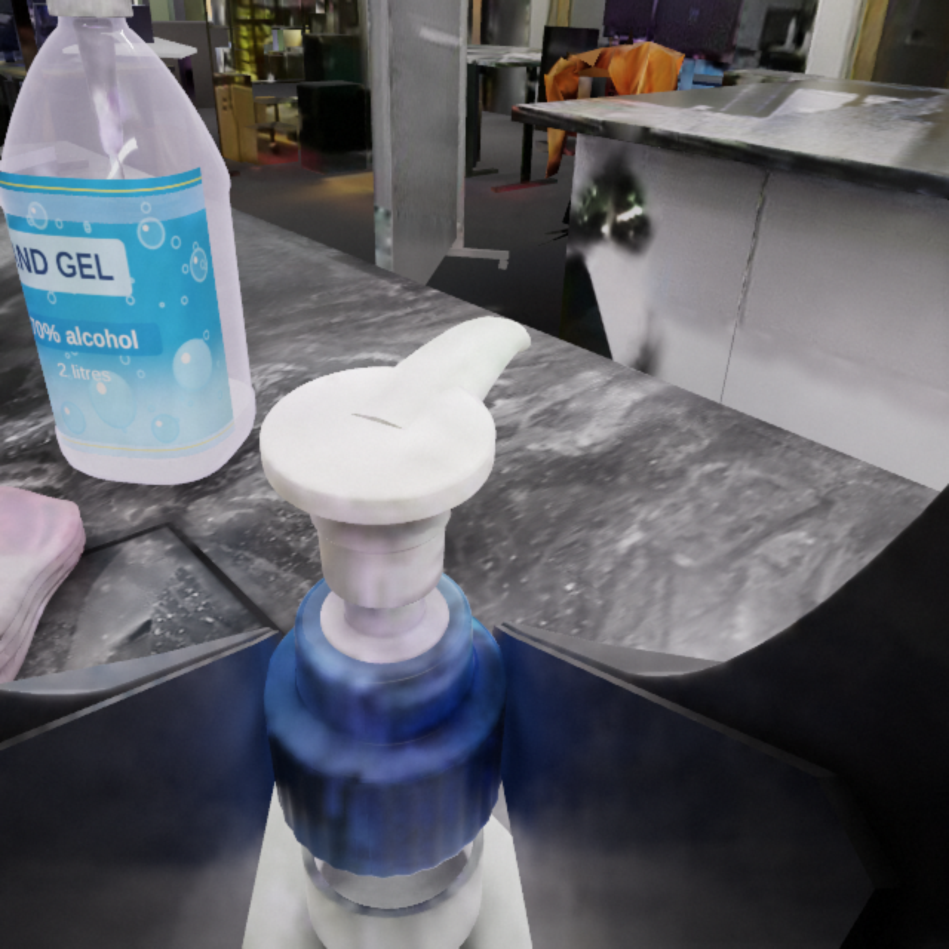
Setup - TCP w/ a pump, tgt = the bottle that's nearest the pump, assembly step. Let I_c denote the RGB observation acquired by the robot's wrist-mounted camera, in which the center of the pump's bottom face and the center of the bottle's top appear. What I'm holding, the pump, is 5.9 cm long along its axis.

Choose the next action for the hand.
Swing the pump's back end 7° away from the viewer, pivoting on its leading end. Then slide it straight on.
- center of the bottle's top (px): (393, 832)
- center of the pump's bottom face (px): (391, 774)
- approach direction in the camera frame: [-0.03, 0.87, 0.50]
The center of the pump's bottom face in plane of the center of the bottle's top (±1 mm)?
no
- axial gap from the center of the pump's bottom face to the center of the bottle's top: 12.8 mm
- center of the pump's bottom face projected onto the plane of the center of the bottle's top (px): (393, 835)
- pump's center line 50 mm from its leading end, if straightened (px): (381, 454)
